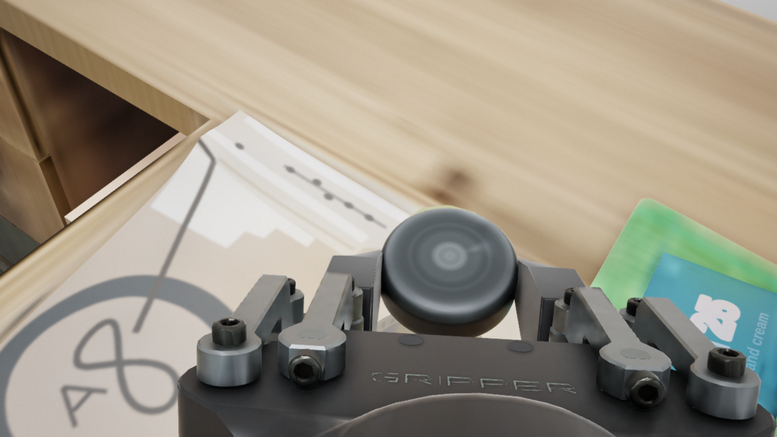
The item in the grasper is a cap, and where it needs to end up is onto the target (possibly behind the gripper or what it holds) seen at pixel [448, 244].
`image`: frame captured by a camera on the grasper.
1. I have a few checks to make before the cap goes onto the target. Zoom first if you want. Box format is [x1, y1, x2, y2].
[360, 107, 690, 437]
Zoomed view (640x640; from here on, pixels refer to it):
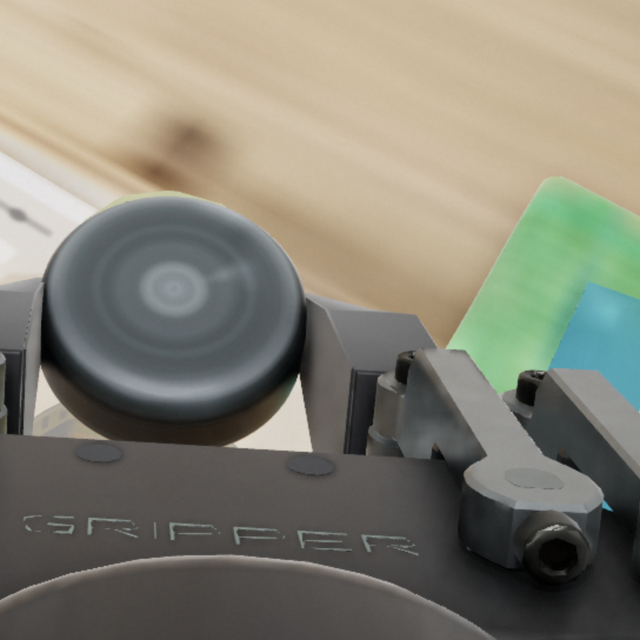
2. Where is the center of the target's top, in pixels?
x=172, y=267
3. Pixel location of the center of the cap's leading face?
x=168, y=340
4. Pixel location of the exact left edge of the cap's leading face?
x=39, y=317
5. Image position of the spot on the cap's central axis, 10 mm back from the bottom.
x=172, y=302
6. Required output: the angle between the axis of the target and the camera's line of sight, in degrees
40 degrees
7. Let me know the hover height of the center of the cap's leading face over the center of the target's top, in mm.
8.9 mm
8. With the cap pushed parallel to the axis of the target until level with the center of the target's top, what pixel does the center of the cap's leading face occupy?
x=161, y=372
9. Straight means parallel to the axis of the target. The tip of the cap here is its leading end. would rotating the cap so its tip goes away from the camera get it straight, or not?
no
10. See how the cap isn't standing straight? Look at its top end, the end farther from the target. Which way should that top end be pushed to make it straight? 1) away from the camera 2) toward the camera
1
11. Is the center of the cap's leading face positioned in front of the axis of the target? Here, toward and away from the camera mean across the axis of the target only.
yes
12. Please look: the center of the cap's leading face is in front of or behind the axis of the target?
in front
